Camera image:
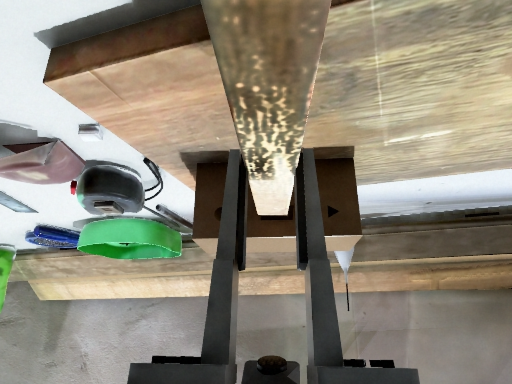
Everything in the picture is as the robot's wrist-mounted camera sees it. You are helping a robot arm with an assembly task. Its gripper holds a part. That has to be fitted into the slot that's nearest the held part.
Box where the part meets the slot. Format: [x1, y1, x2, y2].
[220, 150, 320, 250]
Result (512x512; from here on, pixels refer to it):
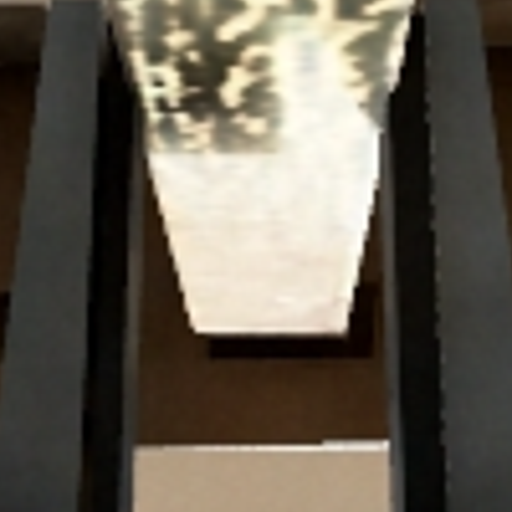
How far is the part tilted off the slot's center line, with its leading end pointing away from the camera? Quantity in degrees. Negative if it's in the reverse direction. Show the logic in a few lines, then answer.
If it were straight, the part would be seen about 18° from end-on
It's seen about 11° from end-on
Its back end leans 18 - 11 = 7° closer to the camera, so its leading end points farther from the camera
Answer: 7
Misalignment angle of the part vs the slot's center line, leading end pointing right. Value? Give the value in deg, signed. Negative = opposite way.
-1
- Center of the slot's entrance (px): [286, 321]
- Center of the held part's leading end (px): [269, 312]
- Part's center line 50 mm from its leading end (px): [266, 226]
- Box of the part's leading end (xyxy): [193, 292, 345, 333]
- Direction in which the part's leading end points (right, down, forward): [0.05, 0.24, 0.97]
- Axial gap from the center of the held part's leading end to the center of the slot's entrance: 4.4 mm
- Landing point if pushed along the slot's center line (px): [270, 322]
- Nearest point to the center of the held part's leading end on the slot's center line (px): [286, 311]
